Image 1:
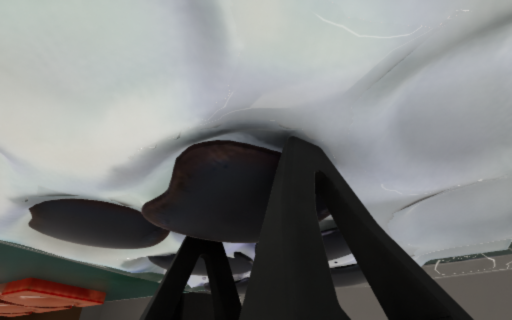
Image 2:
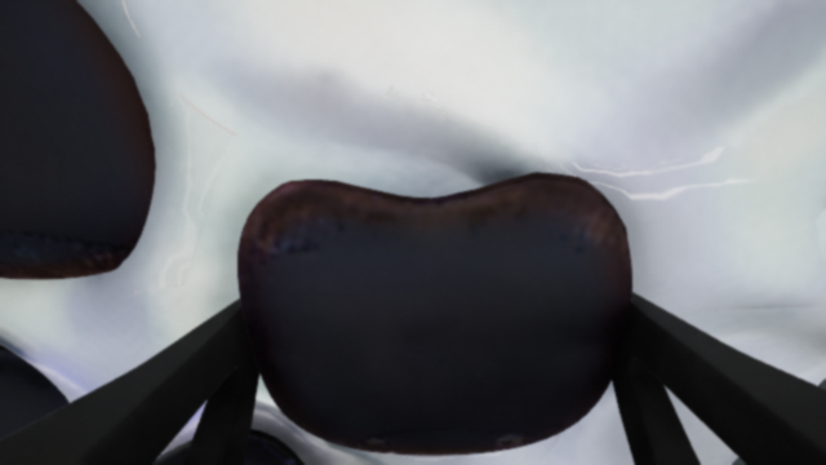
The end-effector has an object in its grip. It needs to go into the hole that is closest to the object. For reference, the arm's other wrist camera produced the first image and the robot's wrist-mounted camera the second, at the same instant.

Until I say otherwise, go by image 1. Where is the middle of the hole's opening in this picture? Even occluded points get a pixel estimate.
(249, 190)

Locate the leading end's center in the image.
(241, 202)

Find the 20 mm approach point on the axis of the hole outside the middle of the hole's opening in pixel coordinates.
(250, 231)

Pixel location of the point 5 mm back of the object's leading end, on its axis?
(241, 213)

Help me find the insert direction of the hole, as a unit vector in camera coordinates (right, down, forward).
[-0.02, -0.82, 0.57]

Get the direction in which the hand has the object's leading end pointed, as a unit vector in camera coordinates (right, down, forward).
[-0.05, -0.82, 0.57]

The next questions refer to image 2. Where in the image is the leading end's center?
(430, 326)

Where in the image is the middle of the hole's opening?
(408, 320)

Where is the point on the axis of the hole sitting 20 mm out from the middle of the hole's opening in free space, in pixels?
(403, 387)

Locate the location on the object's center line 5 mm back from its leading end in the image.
(430, 344)

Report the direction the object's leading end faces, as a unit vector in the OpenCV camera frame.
[0.03, -0.56, 0.83]

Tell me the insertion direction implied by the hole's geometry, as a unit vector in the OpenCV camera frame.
[0.04, -0.54, 0.84]

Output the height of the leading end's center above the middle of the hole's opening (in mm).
11 mm

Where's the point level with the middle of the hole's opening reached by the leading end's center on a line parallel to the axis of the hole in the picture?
(431, 294)

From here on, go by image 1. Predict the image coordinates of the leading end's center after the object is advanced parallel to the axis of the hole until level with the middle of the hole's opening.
(241, 181)

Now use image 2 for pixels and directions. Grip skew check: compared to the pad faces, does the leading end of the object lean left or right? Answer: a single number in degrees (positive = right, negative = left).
1.7

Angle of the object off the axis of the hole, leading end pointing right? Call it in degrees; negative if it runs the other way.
-0.9

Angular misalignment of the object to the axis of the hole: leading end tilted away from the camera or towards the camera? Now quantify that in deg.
towards, 1.3 degrees

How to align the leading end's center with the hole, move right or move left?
left

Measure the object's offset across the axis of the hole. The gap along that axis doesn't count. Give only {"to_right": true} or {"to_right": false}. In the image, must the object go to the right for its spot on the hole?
{"to_right": false}

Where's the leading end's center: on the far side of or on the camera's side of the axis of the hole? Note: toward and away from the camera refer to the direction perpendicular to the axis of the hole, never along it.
camera's side

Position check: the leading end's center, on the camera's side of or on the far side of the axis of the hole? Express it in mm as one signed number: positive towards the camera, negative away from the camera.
8
